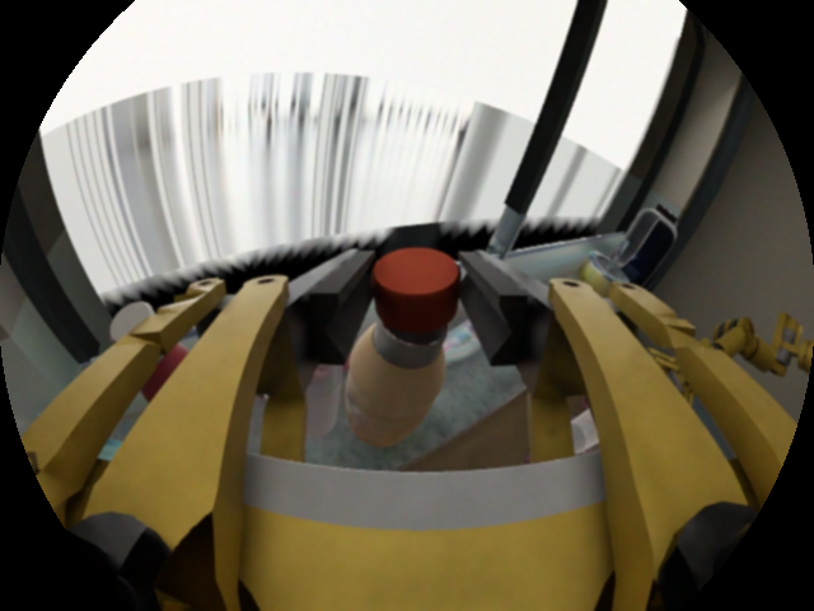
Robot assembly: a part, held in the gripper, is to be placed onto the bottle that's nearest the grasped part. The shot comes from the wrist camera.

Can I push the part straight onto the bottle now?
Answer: Not yet. Swing the part's back end 15 degrees to the right, pivoting on its leading end. Shift the part 1.5 mm to the right and 3.8 mm toward the viewer. Then push it straight on.
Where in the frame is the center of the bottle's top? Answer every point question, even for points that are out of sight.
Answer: (414, 318)
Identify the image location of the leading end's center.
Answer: (416, 303)
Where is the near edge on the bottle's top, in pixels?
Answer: (405, 345)
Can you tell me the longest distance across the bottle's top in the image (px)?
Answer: 73 px
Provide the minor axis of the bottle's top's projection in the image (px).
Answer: 53 px
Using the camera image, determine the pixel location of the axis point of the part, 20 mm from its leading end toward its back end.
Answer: (416, 268)
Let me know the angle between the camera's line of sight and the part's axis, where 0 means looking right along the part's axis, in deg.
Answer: 50 degrees
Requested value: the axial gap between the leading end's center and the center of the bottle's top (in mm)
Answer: 6.3 mm
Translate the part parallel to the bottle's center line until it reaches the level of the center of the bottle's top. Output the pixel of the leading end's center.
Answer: (413, 311)
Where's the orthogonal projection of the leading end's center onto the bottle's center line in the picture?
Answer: (417, 309)
